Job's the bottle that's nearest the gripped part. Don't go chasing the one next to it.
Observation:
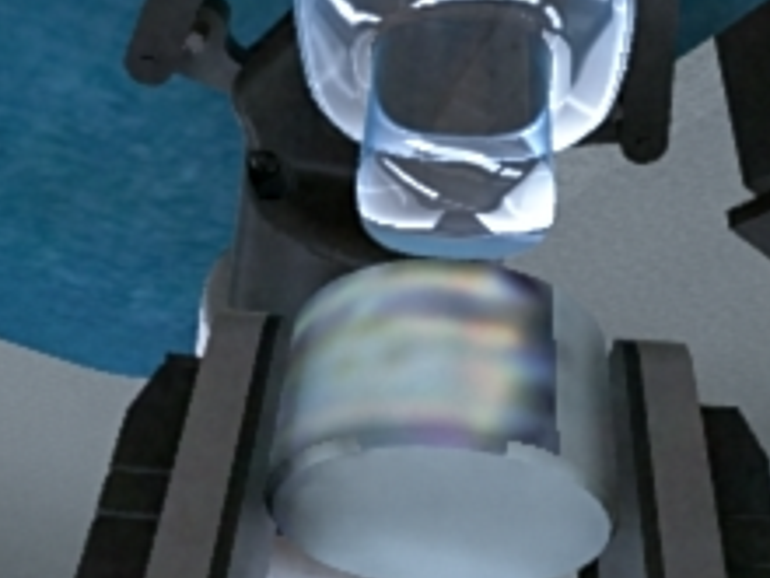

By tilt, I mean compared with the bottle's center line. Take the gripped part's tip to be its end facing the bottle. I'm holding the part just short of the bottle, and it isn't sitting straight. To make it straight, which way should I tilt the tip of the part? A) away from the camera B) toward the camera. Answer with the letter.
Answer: B
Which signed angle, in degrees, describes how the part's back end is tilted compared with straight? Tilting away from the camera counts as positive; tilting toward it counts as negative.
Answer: -3°
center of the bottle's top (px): (455, 204)
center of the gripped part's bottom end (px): (448, 354)
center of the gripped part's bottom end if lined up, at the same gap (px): (447, 382)
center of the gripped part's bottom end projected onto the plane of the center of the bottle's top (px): (456, 172)
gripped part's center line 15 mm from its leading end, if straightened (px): (442, 497)
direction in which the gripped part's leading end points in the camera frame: [0.06, -0.69, 0.72]
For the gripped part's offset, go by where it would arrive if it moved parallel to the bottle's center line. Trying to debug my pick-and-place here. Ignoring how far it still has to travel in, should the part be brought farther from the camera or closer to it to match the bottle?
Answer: Farther
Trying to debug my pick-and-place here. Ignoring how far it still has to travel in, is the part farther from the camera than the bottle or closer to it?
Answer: Closer
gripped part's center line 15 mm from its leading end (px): (442, 493)
